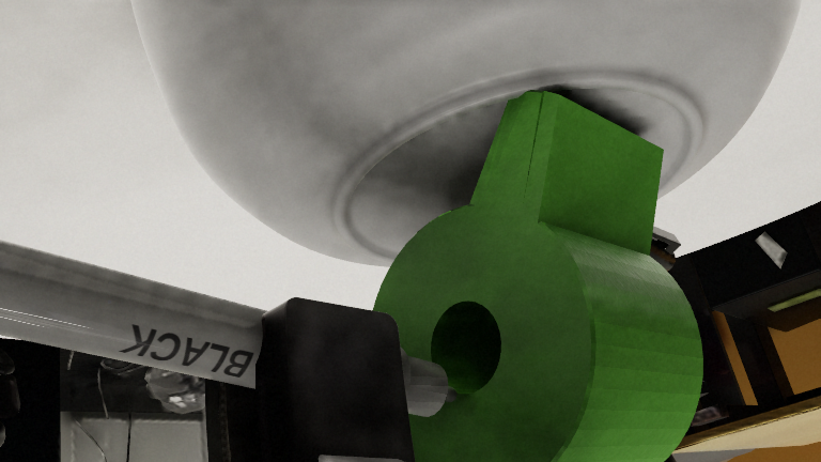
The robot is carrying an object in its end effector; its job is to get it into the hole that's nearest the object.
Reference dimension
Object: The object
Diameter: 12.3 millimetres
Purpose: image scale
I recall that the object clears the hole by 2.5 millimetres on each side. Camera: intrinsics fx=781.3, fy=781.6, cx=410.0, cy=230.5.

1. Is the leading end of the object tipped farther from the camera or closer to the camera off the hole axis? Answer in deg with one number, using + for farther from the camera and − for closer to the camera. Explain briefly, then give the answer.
Leading end at (454, 395)
50 mm back along its center line: (214, 338)
If it were straight, that would be at (220, 385)
The difference has a component of 14.5 px farther from the camera
At about 3.81 px/mm, that's 14.5 / 3.81 = 3.8 mm
Its tail end leans asin(3.8 / 50) = 4° that way, so its leading end points closer to the camera
Answer: -4
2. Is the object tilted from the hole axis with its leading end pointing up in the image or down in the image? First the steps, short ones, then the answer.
Leading end at (454, 395)
50 mm back along its center line: (214, 338)
If it were straight, that would be at (220, 385)
The difference has a component of 46.7 px up in the image
At about 7.14 px/mm, that's 46.7 / 7.14 = 6.5 mm
Its tail end leans asin(6.5 / 50) = 7° that way, so its leading end points down in the image
Answer: down
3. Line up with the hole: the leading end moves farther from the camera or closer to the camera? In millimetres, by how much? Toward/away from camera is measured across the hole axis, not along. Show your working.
Leading end at (454, 395), hole at (464, 346)
Gap along the axis ≈ 0.8 mm
Pushed straight in, it lands at (457, 395)
Its miss has a component of 3.7 px farther from the camera
Scale that way ≈ 4.1 px/mm
Offset = 3.7 / 4.1 = 0.9 mm
Answer: closer, 0.9 mm
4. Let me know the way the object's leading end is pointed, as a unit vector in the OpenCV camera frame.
[0.73, 0.30, 0.61]
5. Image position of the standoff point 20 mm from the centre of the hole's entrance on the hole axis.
(387, 338)
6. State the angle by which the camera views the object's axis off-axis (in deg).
46 degrees
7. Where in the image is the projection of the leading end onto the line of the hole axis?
(461, 346)
